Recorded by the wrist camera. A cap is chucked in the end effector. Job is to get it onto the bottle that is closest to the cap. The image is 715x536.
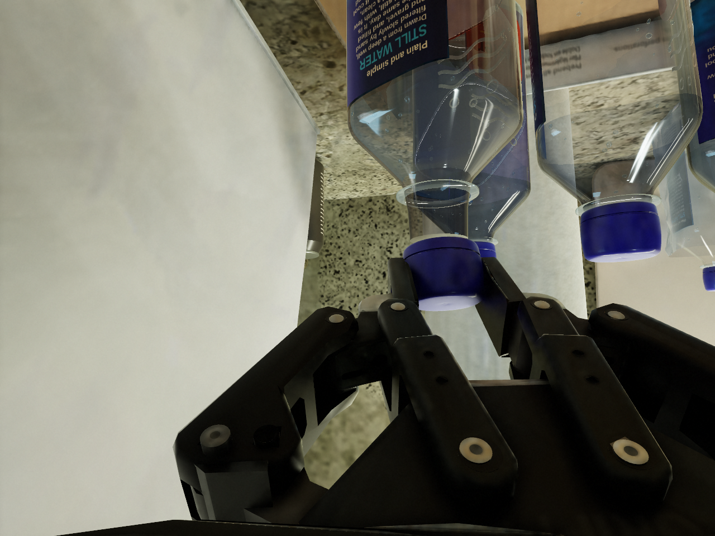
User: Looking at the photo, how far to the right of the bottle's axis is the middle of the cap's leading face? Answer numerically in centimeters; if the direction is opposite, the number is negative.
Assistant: 0.03

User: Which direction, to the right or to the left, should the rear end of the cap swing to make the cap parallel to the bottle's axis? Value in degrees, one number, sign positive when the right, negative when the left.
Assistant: -3

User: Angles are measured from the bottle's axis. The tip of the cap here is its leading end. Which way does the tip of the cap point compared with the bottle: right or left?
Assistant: Left

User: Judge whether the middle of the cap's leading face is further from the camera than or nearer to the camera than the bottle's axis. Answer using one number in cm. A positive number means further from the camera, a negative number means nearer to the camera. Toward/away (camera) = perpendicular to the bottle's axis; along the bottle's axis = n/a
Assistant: -0.27

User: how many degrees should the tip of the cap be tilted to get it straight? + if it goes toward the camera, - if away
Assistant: +9°

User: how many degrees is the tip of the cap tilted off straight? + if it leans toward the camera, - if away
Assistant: -9°

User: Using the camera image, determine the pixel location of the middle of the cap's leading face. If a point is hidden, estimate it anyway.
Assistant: (439, 249)

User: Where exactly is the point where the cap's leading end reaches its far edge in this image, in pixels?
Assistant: (440, 261)

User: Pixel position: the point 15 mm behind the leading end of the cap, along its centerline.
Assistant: (443, 286)

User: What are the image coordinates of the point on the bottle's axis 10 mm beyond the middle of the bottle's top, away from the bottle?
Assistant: (439, 264)

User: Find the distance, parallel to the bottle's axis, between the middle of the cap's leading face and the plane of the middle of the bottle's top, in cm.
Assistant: 0.45 cm

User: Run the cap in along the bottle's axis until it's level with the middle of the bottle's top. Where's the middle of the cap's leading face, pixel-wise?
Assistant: (439, 238)

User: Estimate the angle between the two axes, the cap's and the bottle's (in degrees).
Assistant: 10°
